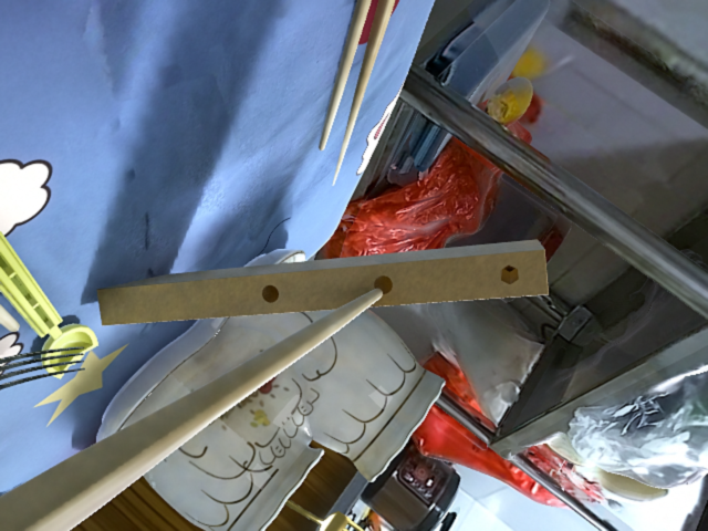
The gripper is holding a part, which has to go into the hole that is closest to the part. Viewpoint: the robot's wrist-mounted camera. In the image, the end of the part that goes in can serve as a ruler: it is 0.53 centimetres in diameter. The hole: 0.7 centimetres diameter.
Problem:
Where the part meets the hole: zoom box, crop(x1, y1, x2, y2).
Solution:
crop(320, 250, 440, 370)
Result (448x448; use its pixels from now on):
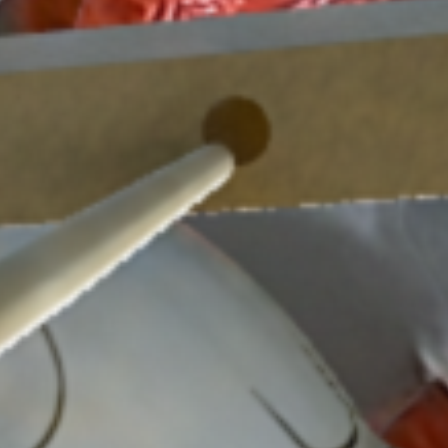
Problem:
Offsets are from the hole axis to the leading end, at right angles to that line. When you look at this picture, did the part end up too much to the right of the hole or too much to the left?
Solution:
left
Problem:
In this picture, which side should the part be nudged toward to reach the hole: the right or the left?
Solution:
It should be nudged toward the right.
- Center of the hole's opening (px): (236, 131)
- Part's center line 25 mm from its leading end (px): (145, 208)
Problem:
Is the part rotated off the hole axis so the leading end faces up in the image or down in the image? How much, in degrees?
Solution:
1° up
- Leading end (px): (218, 160)
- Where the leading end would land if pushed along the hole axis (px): (219, 159)
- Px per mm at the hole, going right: 9.7
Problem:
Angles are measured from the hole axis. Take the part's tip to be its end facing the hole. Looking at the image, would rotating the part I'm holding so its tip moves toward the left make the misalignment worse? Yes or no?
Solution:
No
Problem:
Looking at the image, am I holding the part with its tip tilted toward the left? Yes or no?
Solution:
No
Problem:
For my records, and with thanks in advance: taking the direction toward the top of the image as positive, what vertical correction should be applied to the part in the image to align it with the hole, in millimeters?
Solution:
+3.0 mm
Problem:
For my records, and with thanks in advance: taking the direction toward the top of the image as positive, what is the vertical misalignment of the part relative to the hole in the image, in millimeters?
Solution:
-3.0 mm
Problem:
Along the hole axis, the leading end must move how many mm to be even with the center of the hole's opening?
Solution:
Unclear when looking along the axis: probably 0 to 11 mm. A look from the side would settle it.
